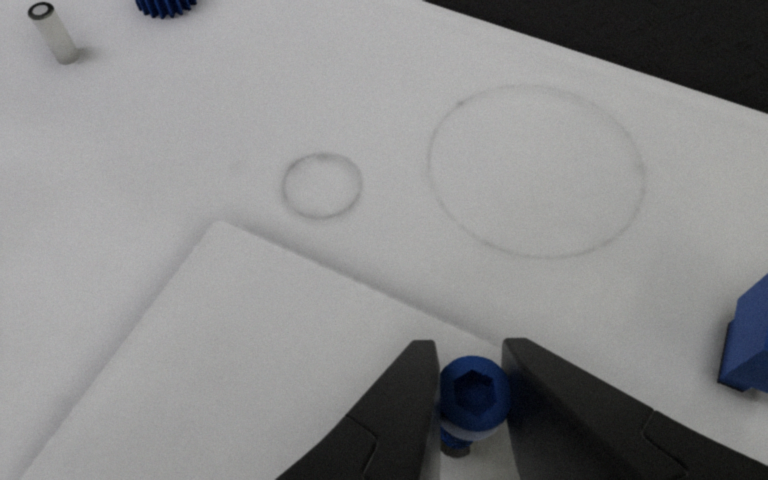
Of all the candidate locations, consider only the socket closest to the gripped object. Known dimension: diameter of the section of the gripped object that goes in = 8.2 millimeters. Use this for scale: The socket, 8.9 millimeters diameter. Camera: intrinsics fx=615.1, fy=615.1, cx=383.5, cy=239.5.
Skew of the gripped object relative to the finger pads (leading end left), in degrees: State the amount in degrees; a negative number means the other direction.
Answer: +2
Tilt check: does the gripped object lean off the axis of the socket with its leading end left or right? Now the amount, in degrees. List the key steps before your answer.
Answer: Leading end at [456, 428]
20 mm back along its center line: [468, 403]
If it were straight, that would be at [467, 401]
The difference has a component of 1.6 px right
At about 5.67 px/mm, that's 1.6 / 5.67 = 0.3 mm
Its upper end leans asin(0.3 / 20) = 1° that way, so its leading end points left
Final answer: left, 1°
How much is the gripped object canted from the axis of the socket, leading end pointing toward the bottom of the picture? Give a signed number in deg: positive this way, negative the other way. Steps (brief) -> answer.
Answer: Leading end at [456, 428]
20 mm back along its center line: [468, 403]
If it were straight, that would be at [467, 401]
The difference has a component of 1.9 px toward the bottom of the picture
At about 5.67 px/mm, that's 1.9 / 5.67 = 0.3 mm
Its upper end leans asin(0.3 / 20) = 1° that way, so its leading end points toward the top of the picture
Final answer: -1
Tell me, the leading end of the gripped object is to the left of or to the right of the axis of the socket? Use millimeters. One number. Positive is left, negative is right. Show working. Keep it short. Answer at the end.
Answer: Leading end at [456, 428], socket at [456, 434]
Gap along the axis ≈ 2.8 mm
Pushed straight in, it lands at [455, 431]
Its miss has a component of 0.1 px left
Scale that way ≈ 4.8 px/mm
Offset = 0.1 / 4.8 = 0.0 mm
Final answer: 0.0
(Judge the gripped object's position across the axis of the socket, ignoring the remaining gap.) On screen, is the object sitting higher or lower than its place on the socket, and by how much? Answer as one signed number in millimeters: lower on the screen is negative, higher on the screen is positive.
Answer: +0.7 mm
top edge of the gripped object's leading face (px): [455, 408]
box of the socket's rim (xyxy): [434, 413, 477, 457]
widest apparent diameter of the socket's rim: 45 px
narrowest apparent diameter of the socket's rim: 42 px
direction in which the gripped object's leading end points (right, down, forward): [0.00, 0.48, 0.87]
